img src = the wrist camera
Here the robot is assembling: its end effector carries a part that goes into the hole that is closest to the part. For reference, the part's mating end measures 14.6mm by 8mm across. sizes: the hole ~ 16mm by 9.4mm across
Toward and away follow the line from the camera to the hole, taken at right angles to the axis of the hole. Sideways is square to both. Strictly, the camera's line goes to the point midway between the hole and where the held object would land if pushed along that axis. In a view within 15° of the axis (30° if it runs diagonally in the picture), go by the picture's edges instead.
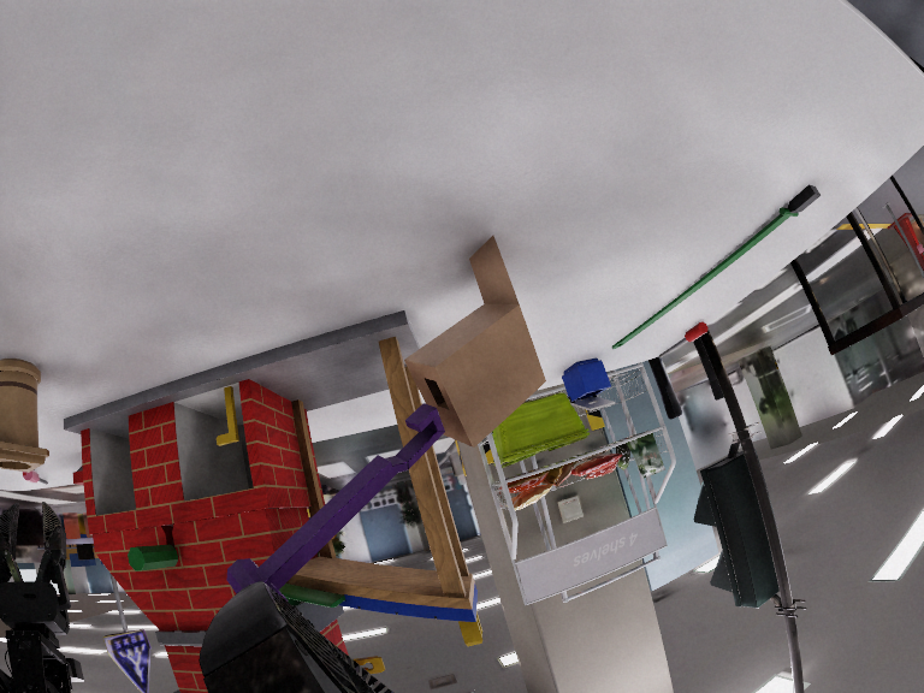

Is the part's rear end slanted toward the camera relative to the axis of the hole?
yes

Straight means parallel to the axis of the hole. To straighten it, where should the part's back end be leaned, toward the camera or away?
It should be leaned away from the camera.

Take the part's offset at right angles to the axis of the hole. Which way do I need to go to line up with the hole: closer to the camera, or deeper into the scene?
Deeper into the scene.

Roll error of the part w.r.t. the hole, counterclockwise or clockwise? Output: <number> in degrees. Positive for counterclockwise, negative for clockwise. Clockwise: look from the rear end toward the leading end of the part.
-11

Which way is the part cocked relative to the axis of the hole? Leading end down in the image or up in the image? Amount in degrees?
up, 5°

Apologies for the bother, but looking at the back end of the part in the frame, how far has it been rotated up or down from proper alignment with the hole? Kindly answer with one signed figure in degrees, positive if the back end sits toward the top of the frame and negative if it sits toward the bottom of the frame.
-5°
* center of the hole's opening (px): (436, 394)
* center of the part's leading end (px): (434, 417)
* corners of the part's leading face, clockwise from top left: (423, 402), (436, 407), (445, 431), (432, 426)
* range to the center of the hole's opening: 19.4 cm
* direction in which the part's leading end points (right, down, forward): [0.60, -0.55, 0.59]
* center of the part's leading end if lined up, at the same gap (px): (422, 405)
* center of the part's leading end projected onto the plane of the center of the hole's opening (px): (449, 405)
